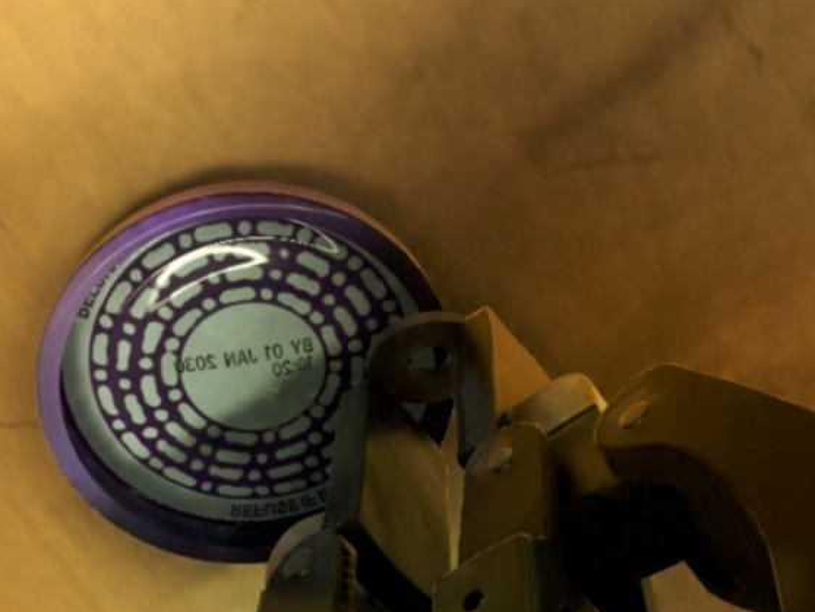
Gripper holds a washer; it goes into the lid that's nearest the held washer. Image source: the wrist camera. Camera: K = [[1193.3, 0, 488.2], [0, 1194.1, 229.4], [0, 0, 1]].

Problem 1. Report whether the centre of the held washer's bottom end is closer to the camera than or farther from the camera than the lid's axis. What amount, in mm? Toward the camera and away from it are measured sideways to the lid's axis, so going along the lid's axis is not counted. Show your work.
Leading end at [427, 354], lid at [252, 389]
Gap along the axis ≈ 4.3 mm
Pushed straight in, it lands at [424, 342]
Its miss has a component of 26.9 px closer to the camera
Scale that way ≈ 5.5 px/mm
Offset = 26.9 / 5.5 = 4.9 mm
Answer: Closer, 4.9 mm
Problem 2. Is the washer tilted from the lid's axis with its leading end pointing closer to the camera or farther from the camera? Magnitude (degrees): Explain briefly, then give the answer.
Leading end at [427, 354]
10 mm back along its center line: [438, 401]
If it were straight, that would be at [434, 383]
The difference has a component of 21.1 px farther from the camera
At about 5.77 px/mm, that's 21.1 / 5.77 = 3.7 mm
Its rear end leans asin(3.7 / 10) = 22° that way, so its leading end points closer to the camera
Answer: Closer, 22°
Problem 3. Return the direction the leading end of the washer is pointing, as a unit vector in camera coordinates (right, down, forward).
[-0.22, -0.66, 0.72]
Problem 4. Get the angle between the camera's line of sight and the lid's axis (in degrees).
28°
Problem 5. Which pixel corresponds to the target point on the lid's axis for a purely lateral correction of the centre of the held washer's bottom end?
[252, 402]
